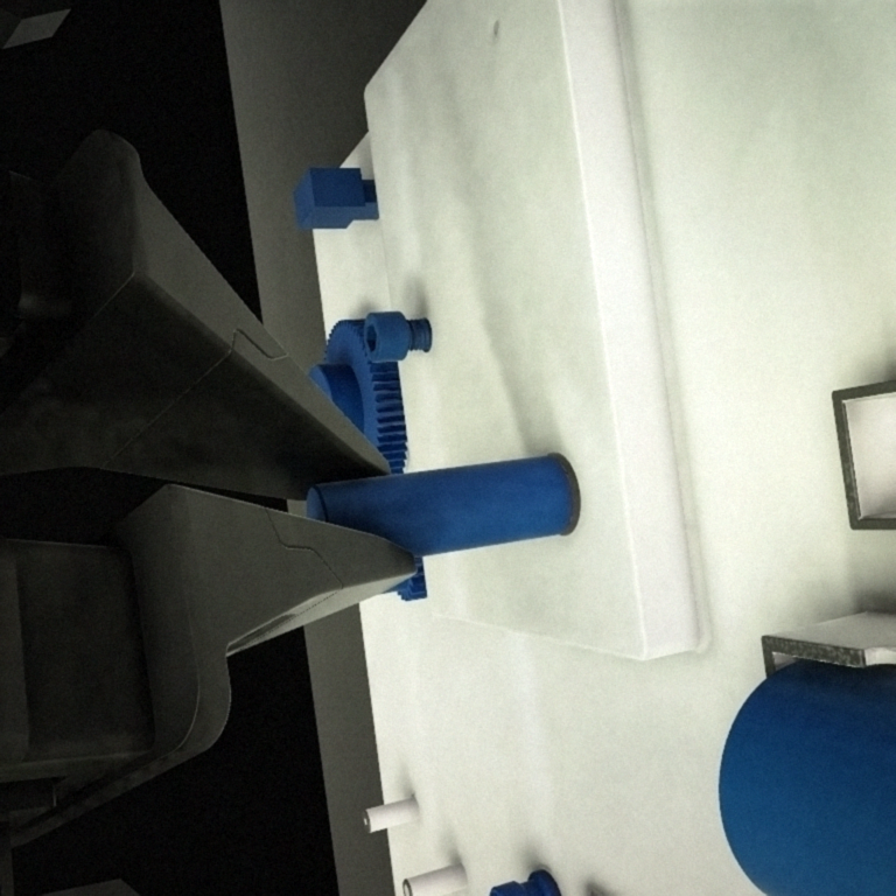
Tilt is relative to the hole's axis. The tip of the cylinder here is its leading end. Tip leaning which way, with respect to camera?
Toward the camera.

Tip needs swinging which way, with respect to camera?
Away from the camera.
